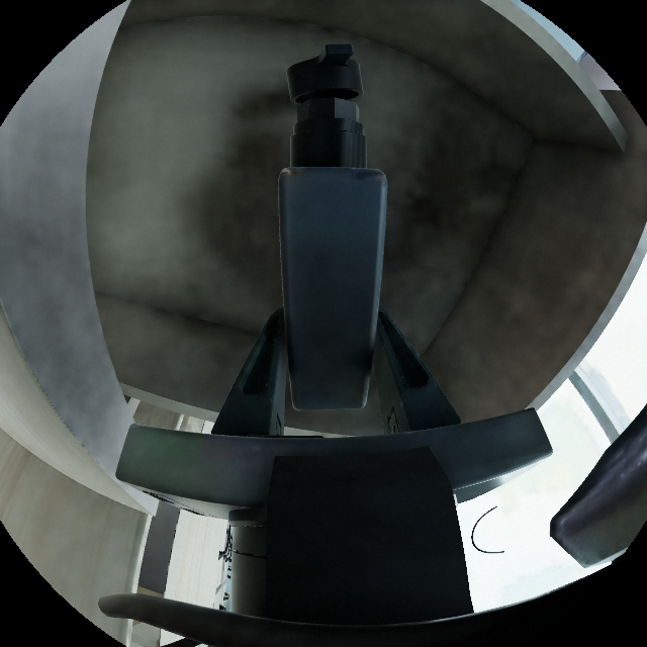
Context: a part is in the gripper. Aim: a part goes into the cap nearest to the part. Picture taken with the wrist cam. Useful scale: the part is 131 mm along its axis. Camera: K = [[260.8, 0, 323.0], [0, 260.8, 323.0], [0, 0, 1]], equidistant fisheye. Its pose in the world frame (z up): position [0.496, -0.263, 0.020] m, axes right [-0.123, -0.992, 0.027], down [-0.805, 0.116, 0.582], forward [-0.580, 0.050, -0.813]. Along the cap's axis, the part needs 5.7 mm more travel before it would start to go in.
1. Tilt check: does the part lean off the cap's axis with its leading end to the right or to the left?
Right

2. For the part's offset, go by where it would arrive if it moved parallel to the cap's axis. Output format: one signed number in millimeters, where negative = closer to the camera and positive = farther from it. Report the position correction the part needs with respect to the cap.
4.0

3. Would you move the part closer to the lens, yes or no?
No

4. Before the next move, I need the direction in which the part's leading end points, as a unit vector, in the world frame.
[0.98, -0.13, -0.12]

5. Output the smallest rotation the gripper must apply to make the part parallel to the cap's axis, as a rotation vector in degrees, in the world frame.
[0, -7, 7]

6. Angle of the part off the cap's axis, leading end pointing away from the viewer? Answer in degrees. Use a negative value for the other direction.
7

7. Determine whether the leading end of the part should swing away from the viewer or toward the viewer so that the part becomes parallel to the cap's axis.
Toward

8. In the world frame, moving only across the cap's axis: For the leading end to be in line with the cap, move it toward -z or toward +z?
-z
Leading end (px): [328, 107]
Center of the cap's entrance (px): [327, 97]
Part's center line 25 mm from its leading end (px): [328, 162]
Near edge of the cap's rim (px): [326, 89]
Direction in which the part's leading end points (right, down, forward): [0.00, -0.88, -0.48]
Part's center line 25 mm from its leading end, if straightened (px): [336, 162]
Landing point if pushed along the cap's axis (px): [327, 94]
